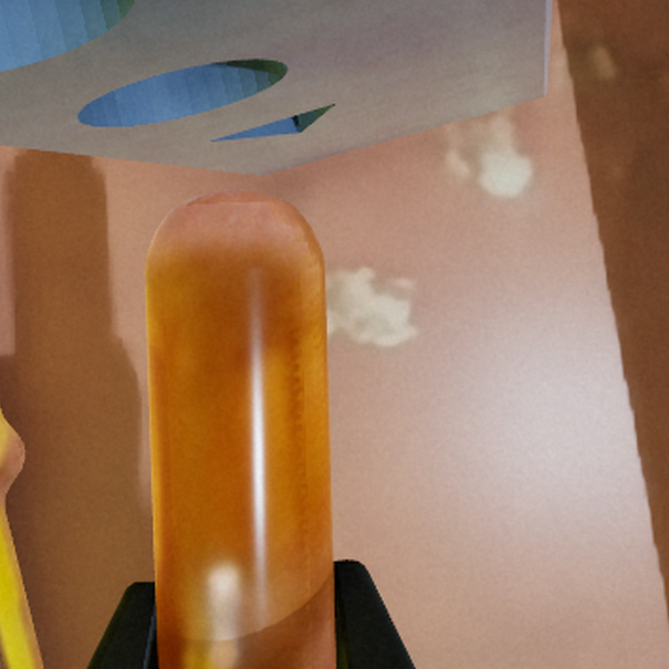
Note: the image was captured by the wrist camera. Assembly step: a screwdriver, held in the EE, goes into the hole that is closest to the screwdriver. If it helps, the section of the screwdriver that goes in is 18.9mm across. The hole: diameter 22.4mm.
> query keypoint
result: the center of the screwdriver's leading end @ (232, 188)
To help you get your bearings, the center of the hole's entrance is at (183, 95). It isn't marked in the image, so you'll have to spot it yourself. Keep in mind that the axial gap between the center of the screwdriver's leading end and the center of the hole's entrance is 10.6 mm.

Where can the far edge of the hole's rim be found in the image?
(189, 115)
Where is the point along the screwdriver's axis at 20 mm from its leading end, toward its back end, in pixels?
(238, 380)
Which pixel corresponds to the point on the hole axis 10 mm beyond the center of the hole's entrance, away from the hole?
(205, 191)
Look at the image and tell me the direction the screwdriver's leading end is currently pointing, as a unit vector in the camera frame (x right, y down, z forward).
[-0.03, -0.99, -0.12]
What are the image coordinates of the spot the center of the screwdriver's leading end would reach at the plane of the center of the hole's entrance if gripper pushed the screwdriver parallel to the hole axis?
(208, 85)
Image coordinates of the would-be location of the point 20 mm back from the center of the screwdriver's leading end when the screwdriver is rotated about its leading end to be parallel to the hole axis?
(275, 375)
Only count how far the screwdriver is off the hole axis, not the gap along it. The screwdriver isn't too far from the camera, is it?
No, it isn't.
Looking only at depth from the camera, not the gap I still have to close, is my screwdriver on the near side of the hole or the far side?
It's on the near side.
